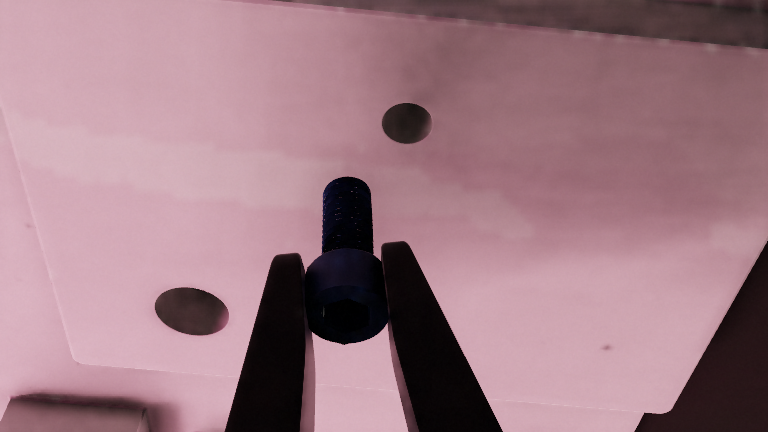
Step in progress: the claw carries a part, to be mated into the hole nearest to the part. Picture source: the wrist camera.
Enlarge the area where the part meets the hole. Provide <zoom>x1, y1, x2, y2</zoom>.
<zoom>190, 50, 480, 340</zoom>
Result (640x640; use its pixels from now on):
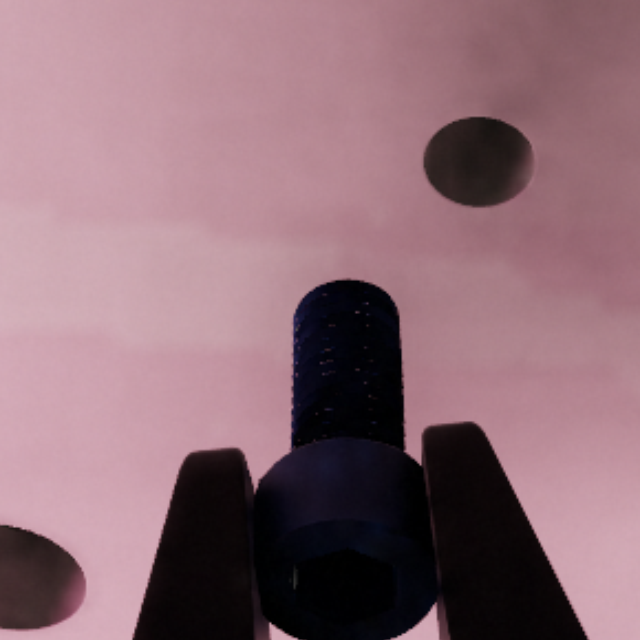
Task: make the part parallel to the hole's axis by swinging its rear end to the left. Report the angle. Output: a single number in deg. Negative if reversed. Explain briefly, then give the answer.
Leading end at [346, 316]
20 mm back along its center line: [346, 495]
If it were straight, that would be at [324, 505]
The difference has a component of 21.9 px to the right
At about 14.31 px/mm, that's 21.9 / 14.31 = 1.5 mm
Its rear end leans asin(1.5 / 20) = 4° that way, so its leading end points to the left
Final answer: 4
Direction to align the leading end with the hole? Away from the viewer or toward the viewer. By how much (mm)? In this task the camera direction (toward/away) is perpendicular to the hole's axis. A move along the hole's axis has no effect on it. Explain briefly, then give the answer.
Leading end at [346, 316], hole at [479, 163]
Gap along the axis ≈ 14.9 mm
Pushed straight in, it lands at [359, 198]
Its miss has a component of 43.7 px away from the viewer
Scale that way ≈ 9.58 px/mm
Offset = 43.7 / 9.58 = 4.6 mm
Final answer: 4.6 mm toward
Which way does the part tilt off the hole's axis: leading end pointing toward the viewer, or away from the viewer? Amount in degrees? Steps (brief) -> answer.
If it were straight, the part would be seen about 42° from end-on
It's seen about 39° from end-on
Its rear end leans 42 - 39 = 3° toward the viewer, so its leading end points away from the viewer
Final answer: 3 deg away
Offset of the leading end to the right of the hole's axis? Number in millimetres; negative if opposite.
-9.7
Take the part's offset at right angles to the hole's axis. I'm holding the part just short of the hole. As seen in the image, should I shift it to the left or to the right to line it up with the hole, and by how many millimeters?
To the right, 9.7 mm
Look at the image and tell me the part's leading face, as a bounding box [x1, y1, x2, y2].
[292, 273, 399, 356]
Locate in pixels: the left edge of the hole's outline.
[424, 159]
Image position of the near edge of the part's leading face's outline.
[348, 273]
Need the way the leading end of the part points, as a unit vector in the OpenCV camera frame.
[-0.04, -0.65, 0.76]
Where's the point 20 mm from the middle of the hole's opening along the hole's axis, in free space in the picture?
[473, 325]
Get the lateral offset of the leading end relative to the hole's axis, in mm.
10.7
